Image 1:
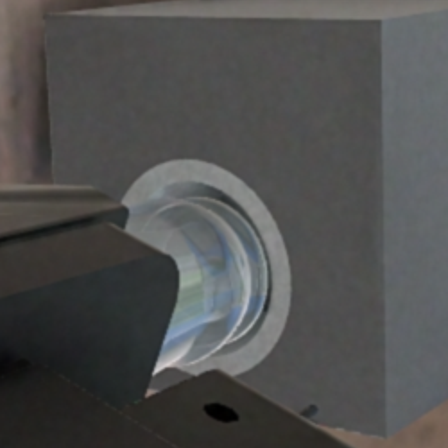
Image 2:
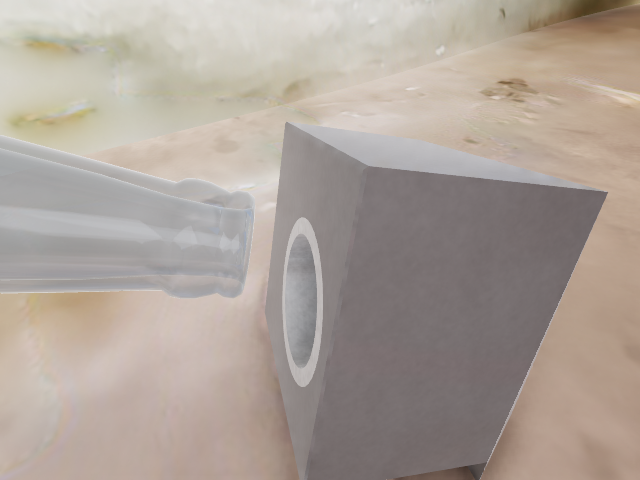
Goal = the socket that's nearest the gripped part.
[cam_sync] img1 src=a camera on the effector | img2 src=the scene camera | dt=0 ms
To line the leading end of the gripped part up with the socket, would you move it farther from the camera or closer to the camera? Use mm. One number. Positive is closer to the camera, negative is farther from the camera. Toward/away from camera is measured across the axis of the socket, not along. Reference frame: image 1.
-14
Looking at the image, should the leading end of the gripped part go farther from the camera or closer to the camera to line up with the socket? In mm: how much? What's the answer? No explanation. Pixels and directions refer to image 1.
14 mm farther
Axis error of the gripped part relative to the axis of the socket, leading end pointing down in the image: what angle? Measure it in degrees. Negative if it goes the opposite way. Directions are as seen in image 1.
2.6
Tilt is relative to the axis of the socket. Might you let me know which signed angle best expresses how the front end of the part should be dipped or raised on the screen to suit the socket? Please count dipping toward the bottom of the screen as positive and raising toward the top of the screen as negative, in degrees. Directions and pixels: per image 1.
-2.6°
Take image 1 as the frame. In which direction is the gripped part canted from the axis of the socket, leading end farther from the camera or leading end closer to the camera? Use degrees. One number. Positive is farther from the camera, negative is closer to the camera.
5.2
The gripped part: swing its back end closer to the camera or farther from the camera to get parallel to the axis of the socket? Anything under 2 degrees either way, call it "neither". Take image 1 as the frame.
Farther
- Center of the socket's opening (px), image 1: (196, 269)
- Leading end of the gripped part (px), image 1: (208, 270)
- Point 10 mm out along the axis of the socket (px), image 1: (165, 281)
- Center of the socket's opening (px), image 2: (298, 299)
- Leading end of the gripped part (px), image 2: (248, 245)
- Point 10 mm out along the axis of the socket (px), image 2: (260, 299)
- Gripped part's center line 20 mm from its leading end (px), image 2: (165, 235)
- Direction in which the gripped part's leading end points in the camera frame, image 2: [0.96, 0.13, 0.25]
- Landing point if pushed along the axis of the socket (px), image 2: (301, 247)
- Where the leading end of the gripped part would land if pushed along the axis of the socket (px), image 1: (251, 254)
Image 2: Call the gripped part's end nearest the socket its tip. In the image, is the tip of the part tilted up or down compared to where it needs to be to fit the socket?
down
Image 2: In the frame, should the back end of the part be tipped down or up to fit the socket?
down
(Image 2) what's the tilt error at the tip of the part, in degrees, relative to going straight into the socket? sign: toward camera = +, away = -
+2.2°
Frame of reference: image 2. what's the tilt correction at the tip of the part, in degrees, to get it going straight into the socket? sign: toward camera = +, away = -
-2.2°
